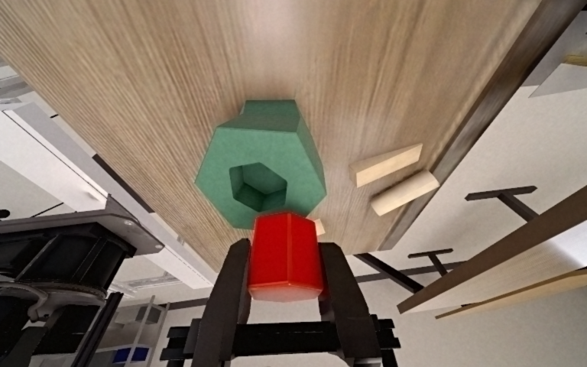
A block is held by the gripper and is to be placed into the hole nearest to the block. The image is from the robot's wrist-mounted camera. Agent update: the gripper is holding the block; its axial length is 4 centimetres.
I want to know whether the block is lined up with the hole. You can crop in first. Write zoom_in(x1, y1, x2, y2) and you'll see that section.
zoom_in(160, 110, 400, 350)
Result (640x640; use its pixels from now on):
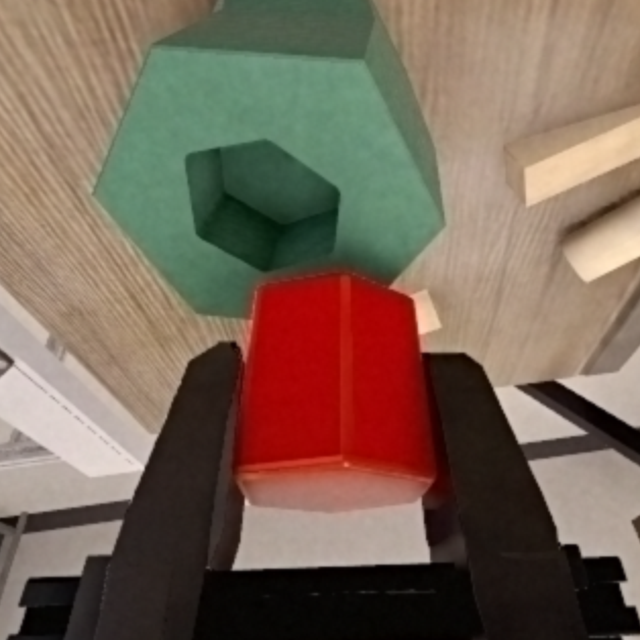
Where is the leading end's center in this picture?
(337, 312)
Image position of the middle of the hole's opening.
(264, 211)
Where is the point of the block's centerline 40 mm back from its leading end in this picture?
(337, 493)
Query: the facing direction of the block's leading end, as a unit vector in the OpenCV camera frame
[-0.03, -0.73, 0.69]
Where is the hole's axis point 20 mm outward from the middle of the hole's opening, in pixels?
(242, 259)
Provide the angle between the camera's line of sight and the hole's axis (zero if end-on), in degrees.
36°
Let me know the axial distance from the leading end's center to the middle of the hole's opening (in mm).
13 mm
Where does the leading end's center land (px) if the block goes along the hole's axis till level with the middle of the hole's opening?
(342, 279)
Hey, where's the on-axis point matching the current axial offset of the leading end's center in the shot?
(251, 240)
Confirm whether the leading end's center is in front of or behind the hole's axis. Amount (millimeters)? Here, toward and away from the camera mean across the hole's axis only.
Behind, 15 mm
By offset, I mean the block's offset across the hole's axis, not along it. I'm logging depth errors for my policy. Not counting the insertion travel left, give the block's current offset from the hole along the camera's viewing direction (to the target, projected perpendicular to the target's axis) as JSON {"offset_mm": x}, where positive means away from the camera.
{"offset_mm": 15}
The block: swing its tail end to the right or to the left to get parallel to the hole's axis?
Left
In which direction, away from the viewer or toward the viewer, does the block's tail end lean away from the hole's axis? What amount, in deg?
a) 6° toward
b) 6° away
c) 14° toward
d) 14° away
d
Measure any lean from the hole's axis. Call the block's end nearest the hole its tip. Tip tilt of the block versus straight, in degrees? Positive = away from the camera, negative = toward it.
-14°
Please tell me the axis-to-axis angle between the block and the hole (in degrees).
17°
